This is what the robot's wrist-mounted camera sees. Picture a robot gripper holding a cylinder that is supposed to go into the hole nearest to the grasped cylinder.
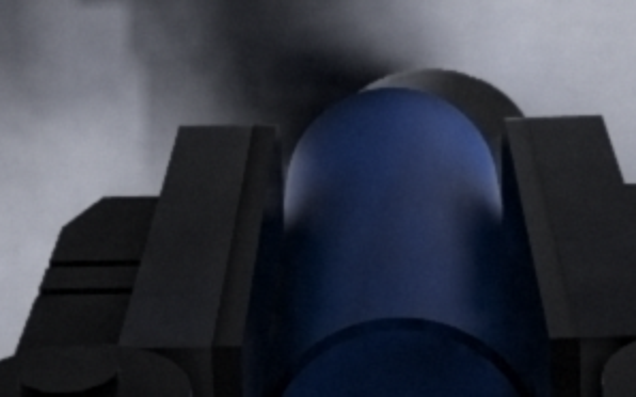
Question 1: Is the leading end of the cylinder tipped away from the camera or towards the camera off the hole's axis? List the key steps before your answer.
If it were straight, the cylinder would be seen about 33° from end-on
It's seen about 18° from end-on
Its back end leans 33 - 18 = 15° towards the camera, so its leading end points away from the camera
Answer: Away

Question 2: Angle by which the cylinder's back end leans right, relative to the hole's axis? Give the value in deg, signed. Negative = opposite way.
+1
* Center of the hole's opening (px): [429, 164]
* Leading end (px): [391, 188]
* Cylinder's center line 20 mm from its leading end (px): [394, 278]
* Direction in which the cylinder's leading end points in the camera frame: [-0.01, -0.10, 0.99]
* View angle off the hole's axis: 32°
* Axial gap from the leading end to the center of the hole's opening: 3.0 mm
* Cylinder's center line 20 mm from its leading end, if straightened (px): [393, 350]
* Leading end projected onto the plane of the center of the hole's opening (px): [391, 166]
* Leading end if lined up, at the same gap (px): [430, 186]
